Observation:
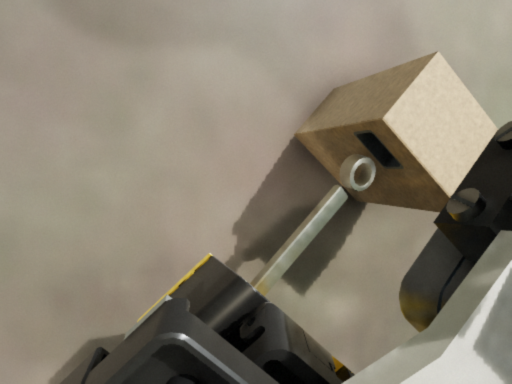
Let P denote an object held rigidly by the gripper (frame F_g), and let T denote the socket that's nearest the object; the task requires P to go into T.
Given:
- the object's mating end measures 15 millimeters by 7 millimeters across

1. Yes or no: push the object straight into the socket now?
No. Roll the object 18 degrees counterclockwise, as seen from its tail end. Then guide it straight in.
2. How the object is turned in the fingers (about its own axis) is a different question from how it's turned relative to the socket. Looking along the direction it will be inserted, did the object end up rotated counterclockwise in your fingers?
No
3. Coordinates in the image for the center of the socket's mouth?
(378, 150)
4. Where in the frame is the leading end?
(368, 159)
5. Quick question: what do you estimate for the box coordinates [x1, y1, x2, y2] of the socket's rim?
[355, 132, 402, 166]
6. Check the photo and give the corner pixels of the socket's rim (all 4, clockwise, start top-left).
(355, 134), (371, 132), (402, 166), (384, 166)
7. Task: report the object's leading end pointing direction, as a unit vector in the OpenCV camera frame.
[0.66, -0.73, 0.16]
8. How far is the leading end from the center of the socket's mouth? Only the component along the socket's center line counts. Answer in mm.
5.9 mm
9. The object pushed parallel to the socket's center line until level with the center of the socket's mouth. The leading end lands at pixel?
(376, 149)
